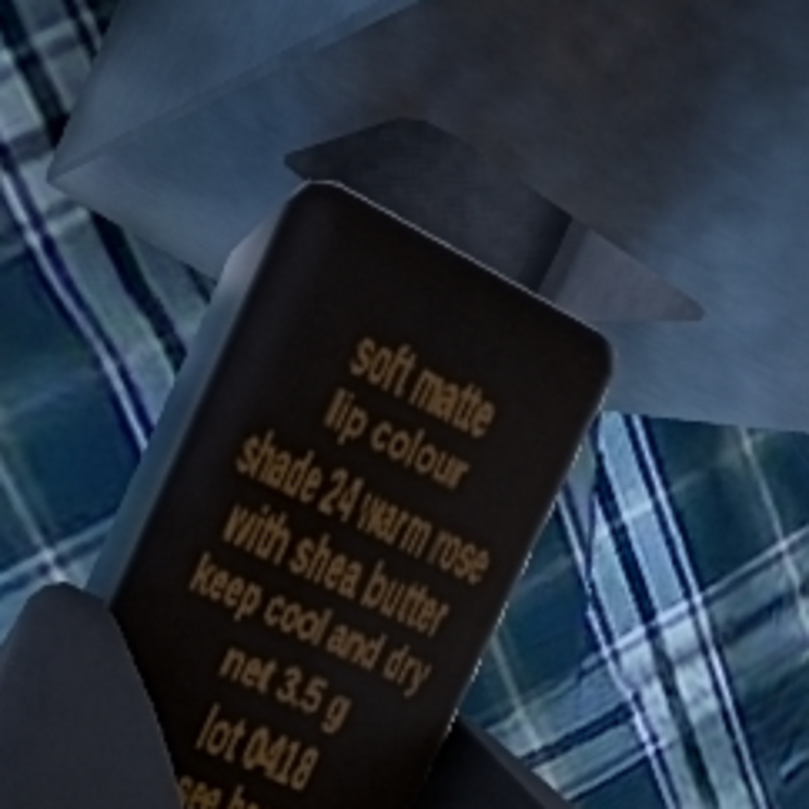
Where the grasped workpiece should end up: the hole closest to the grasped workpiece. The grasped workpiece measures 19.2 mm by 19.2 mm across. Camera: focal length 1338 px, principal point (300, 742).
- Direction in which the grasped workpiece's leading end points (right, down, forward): [0.42, -0.91, -0.09]
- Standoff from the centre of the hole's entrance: 4 mm

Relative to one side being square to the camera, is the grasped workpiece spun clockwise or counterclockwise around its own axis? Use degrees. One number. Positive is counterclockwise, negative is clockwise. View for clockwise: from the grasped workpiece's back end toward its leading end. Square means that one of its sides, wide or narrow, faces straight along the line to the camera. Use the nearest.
-13
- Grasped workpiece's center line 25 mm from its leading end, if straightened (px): (235, 686)

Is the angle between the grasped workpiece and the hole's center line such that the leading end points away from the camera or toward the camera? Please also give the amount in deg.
Away, 1 degree
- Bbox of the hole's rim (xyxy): [270, 111, 725, 321]

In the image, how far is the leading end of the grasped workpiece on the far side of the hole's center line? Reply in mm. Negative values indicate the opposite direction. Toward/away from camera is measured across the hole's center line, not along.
0
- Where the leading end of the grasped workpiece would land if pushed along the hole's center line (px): (453, 217)
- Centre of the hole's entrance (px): (484, 235)

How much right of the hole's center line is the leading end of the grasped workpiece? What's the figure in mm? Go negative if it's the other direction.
-2

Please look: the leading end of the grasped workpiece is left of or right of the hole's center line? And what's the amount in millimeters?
Left, 2 mm

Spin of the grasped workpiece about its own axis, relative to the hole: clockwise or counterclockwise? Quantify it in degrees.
Counterclockwise, 10 degrees

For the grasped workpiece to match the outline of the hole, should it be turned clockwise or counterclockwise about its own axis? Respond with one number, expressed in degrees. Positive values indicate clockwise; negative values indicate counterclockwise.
+10
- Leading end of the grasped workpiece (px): (424, 279)
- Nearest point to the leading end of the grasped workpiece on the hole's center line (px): (455, 296)
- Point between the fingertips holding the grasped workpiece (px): (211, 733)
